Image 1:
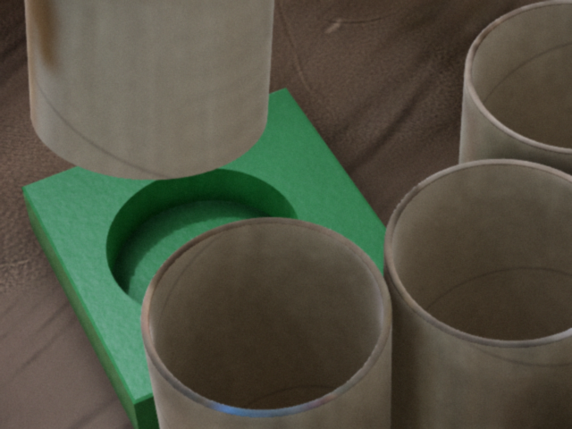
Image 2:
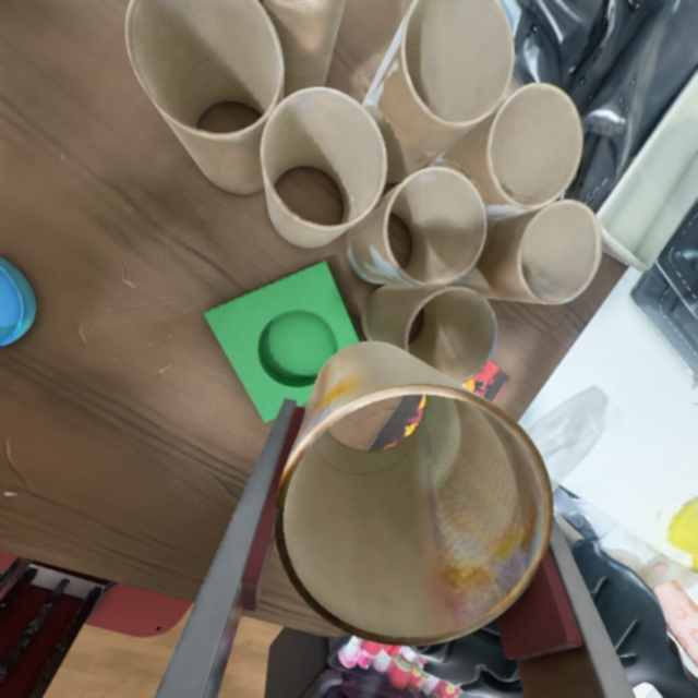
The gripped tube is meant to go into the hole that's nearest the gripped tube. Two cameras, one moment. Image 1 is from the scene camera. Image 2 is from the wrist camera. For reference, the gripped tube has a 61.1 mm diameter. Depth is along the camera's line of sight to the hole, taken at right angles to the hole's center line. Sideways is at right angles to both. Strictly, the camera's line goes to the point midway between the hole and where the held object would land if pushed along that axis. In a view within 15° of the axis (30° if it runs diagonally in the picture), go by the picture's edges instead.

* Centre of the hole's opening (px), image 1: (203, 240)
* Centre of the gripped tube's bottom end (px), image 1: (149, 109)
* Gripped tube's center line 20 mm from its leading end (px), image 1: (150, 43)
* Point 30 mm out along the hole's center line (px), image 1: (195, 177)
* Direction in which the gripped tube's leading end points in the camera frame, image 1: [-0.06, 0.79, 0.61]
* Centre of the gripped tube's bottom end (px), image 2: (371, 399)
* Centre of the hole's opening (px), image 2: (298, 349)
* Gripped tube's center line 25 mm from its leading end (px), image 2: (376, 414)
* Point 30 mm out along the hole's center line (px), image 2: (301, 359)
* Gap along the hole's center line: 91.6 mm
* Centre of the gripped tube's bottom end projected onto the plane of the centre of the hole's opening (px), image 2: (338, 356)
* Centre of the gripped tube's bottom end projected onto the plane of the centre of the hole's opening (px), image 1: (182, 321)
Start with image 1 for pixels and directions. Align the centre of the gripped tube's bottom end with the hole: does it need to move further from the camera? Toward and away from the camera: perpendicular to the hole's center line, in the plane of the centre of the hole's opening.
Yes
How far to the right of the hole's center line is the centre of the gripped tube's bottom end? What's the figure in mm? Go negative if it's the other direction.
-10.1
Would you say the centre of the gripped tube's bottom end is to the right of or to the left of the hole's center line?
Left
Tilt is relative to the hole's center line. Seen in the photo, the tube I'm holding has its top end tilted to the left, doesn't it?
No
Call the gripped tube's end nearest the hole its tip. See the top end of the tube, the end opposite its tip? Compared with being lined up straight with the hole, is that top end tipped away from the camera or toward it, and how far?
Away from the camera, 11 degrees.
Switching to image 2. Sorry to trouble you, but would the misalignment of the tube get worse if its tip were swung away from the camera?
Yes
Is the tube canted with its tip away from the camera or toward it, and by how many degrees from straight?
Tip away from the camera, 11°
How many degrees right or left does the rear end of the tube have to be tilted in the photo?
7° right.
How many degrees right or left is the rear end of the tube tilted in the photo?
7° left.
